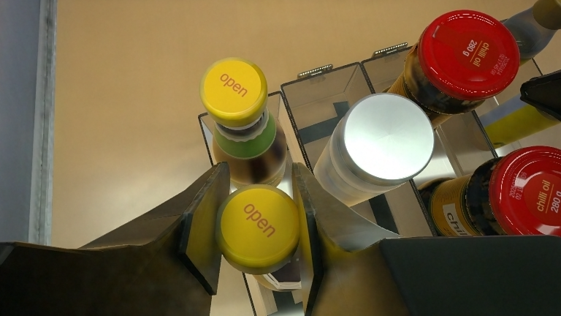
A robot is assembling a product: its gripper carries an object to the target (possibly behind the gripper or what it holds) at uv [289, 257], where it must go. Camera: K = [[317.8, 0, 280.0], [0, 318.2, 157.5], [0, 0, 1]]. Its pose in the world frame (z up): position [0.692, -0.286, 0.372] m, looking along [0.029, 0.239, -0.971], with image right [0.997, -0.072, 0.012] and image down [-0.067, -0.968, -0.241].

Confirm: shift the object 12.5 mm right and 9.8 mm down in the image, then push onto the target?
No. Swing the object's back end 19° down in the image, pivoting on its leading end. Then make that move, and guide it straight on.

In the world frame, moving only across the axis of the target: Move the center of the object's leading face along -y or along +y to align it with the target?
-y

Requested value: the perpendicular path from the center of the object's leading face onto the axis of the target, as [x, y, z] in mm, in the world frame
[11.8, -10.7, 0.0]

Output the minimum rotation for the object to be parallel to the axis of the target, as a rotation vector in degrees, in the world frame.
[19, -1, 0]

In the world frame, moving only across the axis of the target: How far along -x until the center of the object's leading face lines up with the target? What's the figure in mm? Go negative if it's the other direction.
-11.8

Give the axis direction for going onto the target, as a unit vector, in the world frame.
[0.00, 0.00, -1.00]

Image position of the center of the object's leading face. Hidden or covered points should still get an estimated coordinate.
[259, 233]

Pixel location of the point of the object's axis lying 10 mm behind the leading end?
[257, 223]

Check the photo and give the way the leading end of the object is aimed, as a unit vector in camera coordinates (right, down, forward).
[-0.01, 0.55, 0.84]

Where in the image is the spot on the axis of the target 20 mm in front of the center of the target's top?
[291, 260]

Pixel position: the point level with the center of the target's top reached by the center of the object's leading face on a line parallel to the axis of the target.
[260, 233]

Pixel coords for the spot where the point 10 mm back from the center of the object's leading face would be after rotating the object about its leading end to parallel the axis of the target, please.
[257, 232]

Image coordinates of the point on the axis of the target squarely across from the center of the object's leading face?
[290, 258]
